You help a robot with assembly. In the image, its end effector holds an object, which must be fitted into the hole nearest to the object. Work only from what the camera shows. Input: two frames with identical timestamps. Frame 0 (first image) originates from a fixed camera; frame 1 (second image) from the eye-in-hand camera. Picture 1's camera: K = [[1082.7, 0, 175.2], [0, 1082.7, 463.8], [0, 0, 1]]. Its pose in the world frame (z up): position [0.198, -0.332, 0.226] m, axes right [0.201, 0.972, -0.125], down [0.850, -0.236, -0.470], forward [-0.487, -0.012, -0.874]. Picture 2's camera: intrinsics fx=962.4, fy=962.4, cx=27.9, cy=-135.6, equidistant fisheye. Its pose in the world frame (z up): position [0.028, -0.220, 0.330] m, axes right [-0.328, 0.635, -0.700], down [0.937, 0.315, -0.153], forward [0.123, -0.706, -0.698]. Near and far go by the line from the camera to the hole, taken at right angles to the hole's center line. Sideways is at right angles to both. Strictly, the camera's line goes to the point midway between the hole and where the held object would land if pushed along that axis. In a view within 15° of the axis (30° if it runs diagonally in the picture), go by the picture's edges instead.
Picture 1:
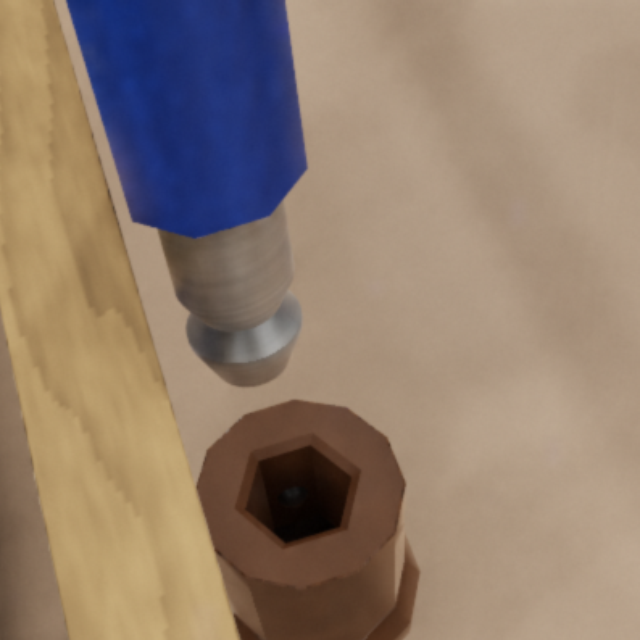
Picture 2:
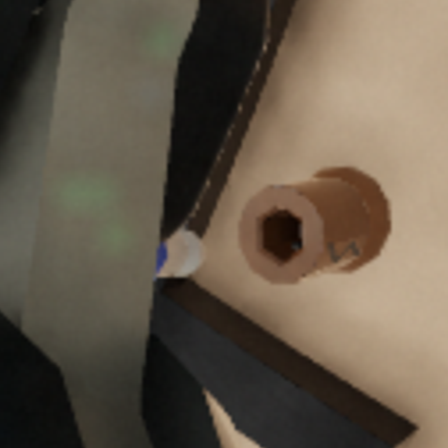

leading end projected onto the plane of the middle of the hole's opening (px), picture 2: (264, 232)
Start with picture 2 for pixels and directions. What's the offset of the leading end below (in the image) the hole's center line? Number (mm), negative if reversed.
-2
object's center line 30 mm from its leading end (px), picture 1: (199, 119)
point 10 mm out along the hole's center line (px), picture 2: (259, 240)
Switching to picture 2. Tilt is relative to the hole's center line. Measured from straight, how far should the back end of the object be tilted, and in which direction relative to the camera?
6.0°, away from the camera
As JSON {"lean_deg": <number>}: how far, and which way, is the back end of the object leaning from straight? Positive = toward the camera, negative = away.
{"lean_deg": 6.0}
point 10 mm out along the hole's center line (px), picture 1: (291, 454)
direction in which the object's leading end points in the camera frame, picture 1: [0.20, 0.61, 0.77]
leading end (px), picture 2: (192, 253)
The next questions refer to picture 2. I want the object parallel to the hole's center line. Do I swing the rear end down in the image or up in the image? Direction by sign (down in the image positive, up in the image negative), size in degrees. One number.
9.2
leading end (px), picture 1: (251, 359)
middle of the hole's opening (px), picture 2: (277, 234)
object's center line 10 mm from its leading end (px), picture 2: (170, 252)
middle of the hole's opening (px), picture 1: (293, 489)
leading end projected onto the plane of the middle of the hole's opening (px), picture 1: (268, 506)
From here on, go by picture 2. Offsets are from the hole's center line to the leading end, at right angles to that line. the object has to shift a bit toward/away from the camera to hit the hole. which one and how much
toward, 4 mm
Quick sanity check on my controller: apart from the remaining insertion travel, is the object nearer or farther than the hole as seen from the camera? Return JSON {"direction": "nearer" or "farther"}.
{"direction": "farther"}
